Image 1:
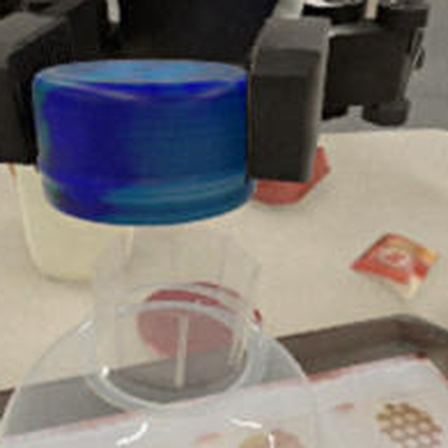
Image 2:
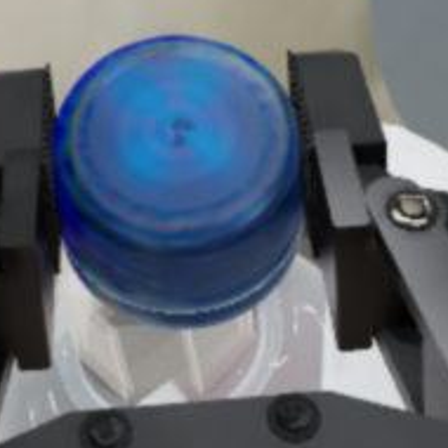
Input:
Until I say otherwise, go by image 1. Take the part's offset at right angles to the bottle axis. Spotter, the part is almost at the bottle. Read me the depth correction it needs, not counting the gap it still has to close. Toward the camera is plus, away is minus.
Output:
+5 mm

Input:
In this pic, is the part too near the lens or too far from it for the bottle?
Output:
Too far

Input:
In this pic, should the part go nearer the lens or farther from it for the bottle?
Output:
Nearer

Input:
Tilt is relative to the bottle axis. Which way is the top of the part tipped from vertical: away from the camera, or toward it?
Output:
away

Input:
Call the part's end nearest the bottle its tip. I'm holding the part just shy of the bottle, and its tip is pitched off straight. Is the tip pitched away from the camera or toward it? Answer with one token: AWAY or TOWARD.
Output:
TOWARD

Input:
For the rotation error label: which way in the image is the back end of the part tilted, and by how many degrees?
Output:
Left, 4°

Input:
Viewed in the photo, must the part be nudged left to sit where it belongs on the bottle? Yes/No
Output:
No
